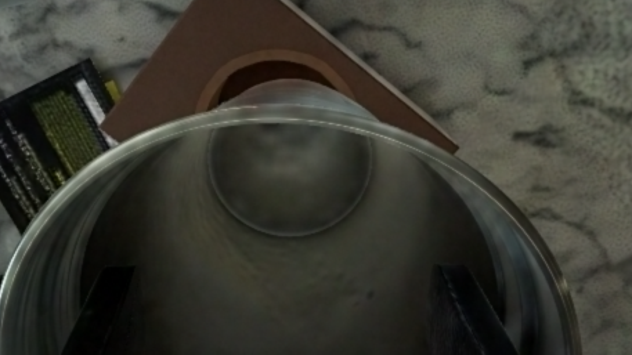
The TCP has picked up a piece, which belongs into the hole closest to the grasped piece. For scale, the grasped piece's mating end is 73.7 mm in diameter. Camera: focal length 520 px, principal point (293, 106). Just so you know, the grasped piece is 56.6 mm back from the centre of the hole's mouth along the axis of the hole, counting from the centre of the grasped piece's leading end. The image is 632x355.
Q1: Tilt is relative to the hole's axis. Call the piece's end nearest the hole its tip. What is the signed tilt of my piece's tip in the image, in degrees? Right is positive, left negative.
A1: -2°

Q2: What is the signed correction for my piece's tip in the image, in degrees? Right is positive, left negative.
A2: 2°

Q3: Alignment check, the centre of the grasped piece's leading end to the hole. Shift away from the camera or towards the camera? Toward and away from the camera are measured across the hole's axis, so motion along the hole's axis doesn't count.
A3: away

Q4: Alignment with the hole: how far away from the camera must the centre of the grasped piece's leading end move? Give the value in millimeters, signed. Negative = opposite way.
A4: 8
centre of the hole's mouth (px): (277, 132)
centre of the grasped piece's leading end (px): (291, 157)
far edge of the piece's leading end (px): (279, 230)
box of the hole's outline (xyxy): [204, 60, 351, 202]
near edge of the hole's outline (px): (289, 59)
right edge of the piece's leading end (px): (370, 169)
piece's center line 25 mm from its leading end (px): (291, 180)
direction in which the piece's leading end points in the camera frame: [0.00, -0.22, 0.97]
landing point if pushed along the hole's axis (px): (295, 121)
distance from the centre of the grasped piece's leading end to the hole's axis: 11 mm
